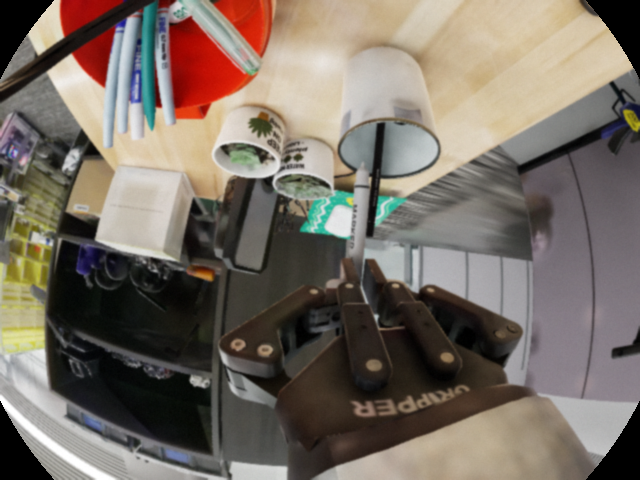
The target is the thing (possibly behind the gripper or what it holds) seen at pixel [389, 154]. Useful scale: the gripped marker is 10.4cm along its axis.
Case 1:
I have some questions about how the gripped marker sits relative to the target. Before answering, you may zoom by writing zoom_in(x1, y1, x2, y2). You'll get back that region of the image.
zoom_in(220, 20, 490, 290)
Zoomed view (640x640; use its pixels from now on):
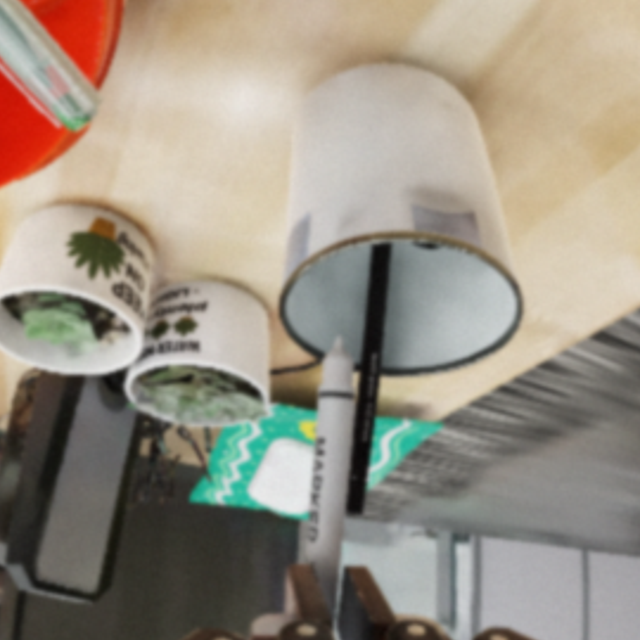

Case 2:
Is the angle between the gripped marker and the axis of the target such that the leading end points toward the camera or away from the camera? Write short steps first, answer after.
If it were straight, the gripped marker would be seen about 57° from end-on
It's seen about 78° from end-on
Its rear end leans 78 - 57 = 21° away from the camera, so its leading end points toward the camera
Answer: Toward

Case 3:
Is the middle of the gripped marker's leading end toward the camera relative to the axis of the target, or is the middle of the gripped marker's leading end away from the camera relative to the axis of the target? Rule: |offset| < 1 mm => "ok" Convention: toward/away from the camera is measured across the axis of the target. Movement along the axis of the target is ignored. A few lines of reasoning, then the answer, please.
Leading end at (339, 335), target at (401, 319)
Gap along the axis ≈ 9.2 mm
Pushed straight in, it lands at (339, 309)
Its miss has a component of 9.7 px toward the camera
Scale that way ≈ 1.9 px/mm
Offset = 9.7 / 1.9 = 5.1 mm
Answer: Toward

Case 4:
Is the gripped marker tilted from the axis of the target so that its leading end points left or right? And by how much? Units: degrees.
3° right

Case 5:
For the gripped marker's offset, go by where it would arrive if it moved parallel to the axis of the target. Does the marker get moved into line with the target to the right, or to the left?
right

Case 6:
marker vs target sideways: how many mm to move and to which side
18.6 mm, right
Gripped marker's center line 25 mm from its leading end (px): (334, 421)
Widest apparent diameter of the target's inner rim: 229 px
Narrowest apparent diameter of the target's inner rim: 133 px
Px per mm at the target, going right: 3.3
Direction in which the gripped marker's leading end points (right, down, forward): [0.06, -0.99, -0.12]
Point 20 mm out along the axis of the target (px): (404, 377)
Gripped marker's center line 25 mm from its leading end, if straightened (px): (337, 413)
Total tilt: 21°
